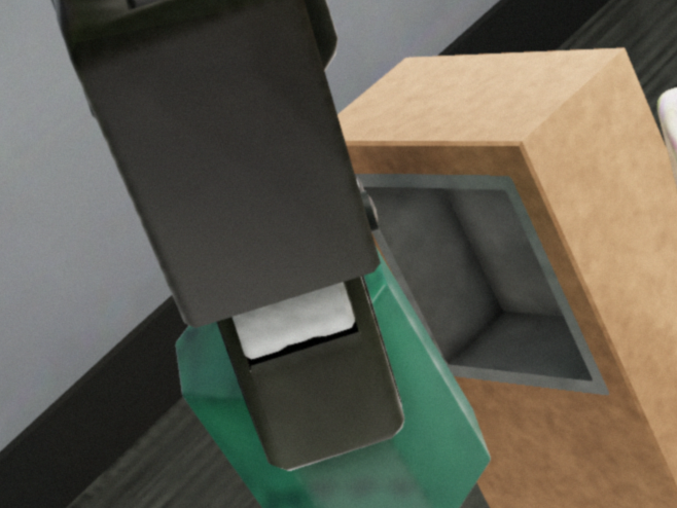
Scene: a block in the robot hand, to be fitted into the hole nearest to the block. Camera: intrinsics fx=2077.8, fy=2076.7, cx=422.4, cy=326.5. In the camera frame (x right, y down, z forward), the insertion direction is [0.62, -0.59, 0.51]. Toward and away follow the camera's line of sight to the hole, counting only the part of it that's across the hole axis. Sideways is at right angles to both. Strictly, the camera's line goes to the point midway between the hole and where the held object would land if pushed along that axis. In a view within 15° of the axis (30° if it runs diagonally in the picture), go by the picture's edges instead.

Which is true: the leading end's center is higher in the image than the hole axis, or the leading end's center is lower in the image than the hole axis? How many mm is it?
higher, 4.9 mm
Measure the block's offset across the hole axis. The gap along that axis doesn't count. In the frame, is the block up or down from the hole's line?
It's up from the line in the frame.
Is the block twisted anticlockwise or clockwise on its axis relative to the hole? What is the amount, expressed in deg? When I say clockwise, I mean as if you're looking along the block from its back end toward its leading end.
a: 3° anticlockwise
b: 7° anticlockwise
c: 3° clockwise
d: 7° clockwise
c
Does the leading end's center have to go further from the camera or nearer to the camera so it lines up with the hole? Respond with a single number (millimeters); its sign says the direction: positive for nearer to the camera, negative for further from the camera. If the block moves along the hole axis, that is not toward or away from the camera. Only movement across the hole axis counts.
-10.7
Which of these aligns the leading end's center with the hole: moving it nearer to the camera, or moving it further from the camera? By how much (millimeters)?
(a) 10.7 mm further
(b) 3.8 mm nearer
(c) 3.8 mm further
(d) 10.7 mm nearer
a
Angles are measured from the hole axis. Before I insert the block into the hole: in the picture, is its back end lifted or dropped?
Dropped
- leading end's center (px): (390, 322)
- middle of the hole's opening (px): (474, 282)
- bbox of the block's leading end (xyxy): [296, 234, 480, 409]
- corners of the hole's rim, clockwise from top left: (358, 186), (505, 189), (593, 381), (446, 364)
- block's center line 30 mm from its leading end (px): (295, 449)
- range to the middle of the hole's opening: 37.6 cm
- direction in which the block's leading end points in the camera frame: [0.51, -0.69, 0.52]
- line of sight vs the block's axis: 59°
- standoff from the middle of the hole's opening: 25.0 mm
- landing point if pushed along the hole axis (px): (479, 239)
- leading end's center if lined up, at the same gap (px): (387, 365)
